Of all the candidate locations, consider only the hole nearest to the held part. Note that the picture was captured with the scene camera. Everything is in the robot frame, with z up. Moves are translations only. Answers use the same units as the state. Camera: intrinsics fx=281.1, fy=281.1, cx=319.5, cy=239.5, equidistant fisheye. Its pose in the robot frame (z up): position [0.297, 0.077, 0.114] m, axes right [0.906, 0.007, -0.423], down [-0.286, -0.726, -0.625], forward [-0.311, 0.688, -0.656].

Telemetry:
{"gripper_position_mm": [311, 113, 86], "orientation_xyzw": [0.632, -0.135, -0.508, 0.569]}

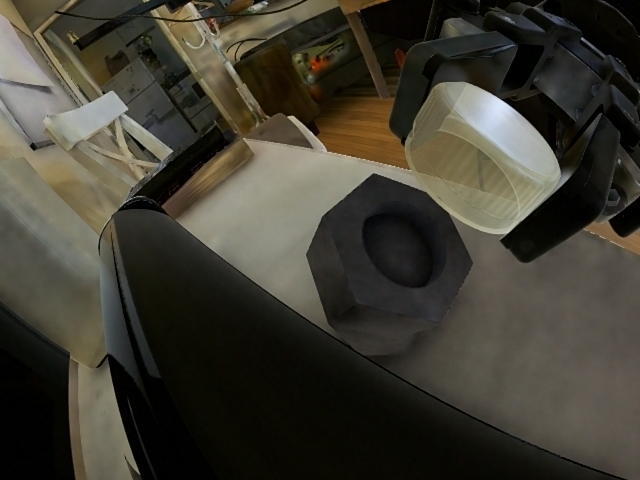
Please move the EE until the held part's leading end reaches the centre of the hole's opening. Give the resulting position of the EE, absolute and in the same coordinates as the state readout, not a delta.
[295, 127, 57]

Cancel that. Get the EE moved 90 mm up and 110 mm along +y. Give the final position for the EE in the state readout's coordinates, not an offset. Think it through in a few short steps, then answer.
Now at [311, 113, 86]
Move by [0, 110, 90]
x: 311 + 0 = 311
y: 113 + 110 = 223
z: 86 + 90 = 176
So: [311, 223, 176]
